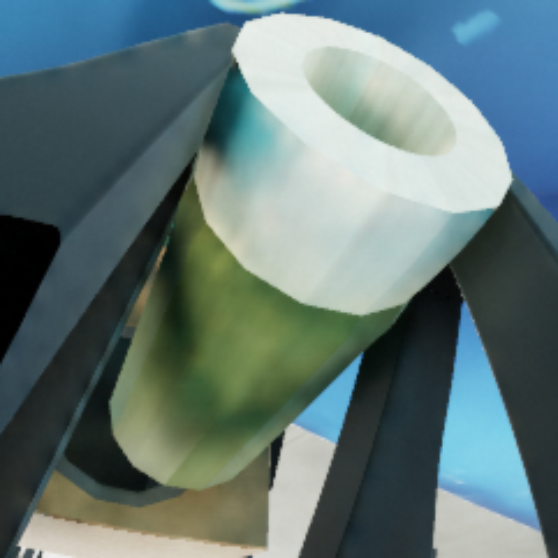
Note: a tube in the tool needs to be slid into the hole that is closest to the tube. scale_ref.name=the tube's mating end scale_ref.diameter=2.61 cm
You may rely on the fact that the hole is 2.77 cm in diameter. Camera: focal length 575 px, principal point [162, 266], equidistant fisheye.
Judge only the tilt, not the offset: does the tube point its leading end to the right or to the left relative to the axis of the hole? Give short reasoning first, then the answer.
Leading end at [186, 415]
50 mm back along its center line: [316, 207]
If it were straight, that would be at [375, 241]
The difference has a component of 52.9 px to the left
At about 8.26 px/mm, that's 52.9 / 8.26 = 6.4 mm
Its back end leans asin(6.4 / 50) = 7° that way, so its leading end points to the right
So: right
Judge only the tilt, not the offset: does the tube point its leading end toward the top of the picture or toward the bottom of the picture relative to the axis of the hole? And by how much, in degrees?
3° down
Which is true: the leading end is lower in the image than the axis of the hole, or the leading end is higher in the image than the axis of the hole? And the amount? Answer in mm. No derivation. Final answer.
0.5 mm lower
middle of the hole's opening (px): [129, 410]
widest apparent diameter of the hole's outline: 165 px
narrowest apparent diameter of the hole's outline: 145 px
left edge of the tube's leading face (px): [108, 409]
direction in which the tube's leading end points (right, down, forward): [-0.23, 0.61, 0.76]
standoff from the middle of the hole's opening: 2.2 mm
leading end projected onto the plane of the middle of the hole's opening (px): [181, 420]
